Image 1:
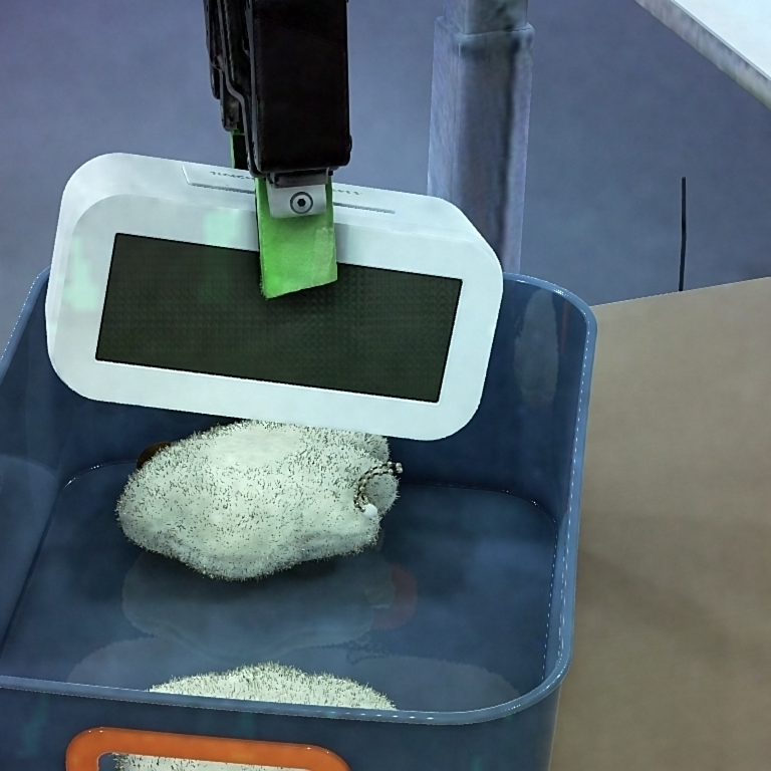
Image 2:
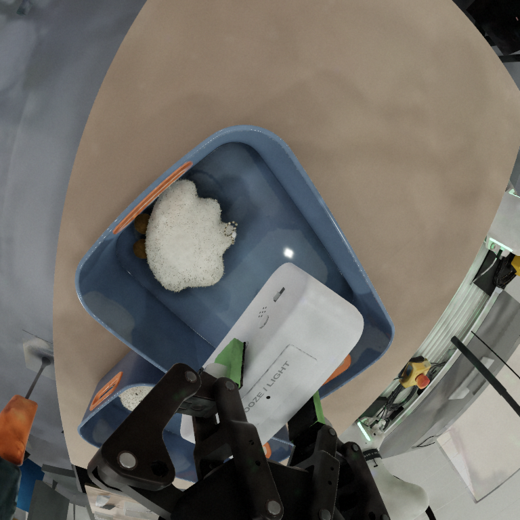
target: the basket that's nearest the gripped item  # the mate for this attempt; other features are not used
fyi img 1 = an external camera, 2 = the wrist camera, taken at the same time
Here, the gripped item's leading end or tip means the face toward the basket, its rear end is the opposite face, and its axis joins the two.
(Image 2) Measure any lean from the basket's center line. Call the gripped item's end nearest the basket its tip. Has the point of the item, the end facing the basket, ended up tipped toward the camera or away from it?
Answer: Away from it
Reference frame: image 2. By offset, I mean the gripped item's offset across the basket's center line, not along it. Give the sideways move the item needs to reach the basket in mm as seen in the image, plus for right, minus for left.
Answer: +8 mm
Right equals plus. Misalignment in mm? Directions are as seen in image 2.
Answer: -8 mm
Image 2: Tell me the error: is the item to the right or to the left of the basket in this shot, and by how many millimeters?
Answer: To the left, 8 millimeters
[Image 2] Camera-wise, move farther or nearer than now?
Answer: Nearer
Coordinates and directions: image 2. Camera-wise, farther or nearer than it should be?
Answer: Farther
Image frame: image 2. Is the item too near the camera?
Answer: No
